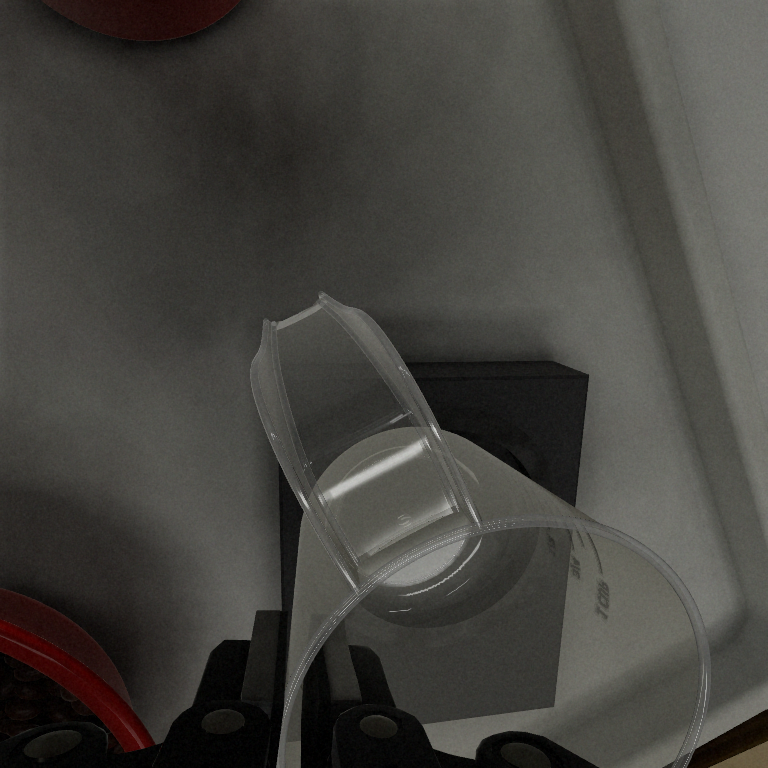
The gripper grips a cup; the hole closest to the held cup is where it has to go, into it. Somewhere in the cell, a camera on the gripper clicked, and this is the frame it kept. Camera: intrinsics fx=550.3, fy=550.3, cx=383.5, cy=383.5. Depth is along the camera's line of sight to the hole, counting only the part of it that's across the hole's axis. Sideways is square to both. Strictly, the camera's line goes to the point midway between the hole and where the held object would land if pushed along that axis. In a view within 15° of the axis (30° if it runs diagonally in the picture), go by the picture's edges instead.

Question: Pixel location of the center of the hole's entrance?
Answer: (439, 533)

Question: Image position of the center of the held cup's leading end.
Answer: (403, 519)

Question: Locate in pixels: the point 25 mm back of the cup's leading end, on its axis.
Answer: (423, 558)

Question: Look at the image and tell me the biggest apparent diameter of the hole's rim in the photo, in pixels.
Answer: 216

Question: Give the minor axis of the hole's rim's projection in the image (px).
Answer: 189

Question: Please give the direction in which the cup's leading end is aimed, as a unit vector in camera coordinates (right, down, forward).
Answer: [-0.18, -0.21, 0.96]

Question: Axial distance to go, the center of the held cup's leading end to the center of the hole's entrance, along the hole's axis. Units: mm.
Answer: 2 mm

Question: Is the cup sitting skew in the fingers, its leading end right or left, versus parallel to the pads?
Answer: Left

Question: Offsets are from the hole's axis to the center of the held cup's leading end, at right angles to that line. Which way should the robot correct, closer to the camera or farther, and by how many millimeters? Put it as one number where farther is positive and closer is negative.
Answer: +12 mm
